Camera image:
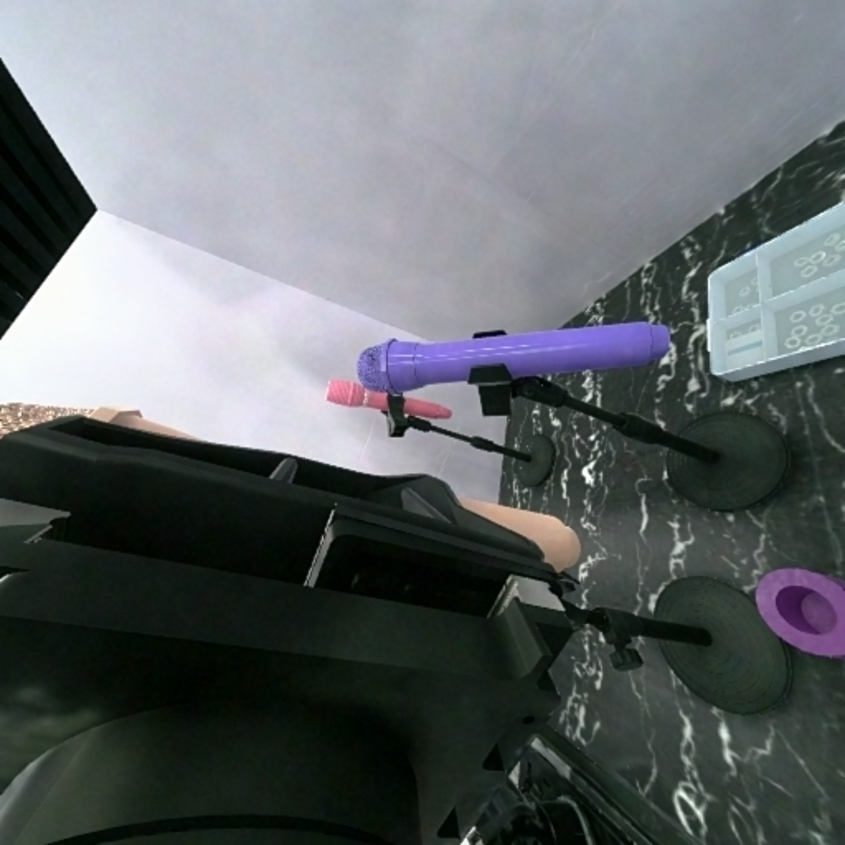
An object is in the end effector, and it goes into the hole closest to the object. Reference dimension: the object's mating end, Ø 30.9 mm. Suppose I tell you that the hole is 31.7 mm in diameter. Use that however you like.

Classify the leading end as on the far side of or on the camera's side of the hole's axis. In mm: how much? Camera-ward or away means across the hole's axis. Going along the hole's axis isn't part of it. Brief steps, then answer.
Leading end at [564, 546], hole at [804, 609]
Gap along the axis ≈ 221.8 mm
Pushed straight in, it lands at [803, 602]
Its miss has a component of 0.1 px away from the camera
Scale that way ≈ 1.97 px/mm
Offset = 0.1 / 1.97 = 0.1 mm
Answer: Far side, 0.1 mm

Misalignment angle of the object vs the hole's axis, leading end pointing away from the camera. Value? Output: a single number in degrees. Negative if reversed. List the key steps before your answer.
If it were straight, the object would be seen about 47° from end-on
It's seen about 41° from end-on
Its rear end leans 47 - 41 = 6° towards the camera, so its leading end points away from the camera
Answer: 6

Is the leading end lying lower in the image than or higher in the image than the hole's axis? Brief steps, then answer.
Leading end at [564, 546], hole at [804, 609]
Gap along the axis ≈ 221.8 mm
Pushed straight in, it lands at [803, 602]
Its miss has a component of 6.9 px up in the image
Scale that way ≈ 1.48 px/mm
Offset = 6.9 / 1.48 = 4.7 mm
Answer: Higher
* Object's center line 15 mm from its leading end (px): [544, 543]
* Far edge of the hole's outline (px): [775, 602]
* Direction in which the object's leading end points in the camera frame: [0.89, 0.24, 0.38]
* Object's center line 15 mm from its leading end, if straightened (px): [542, 541]
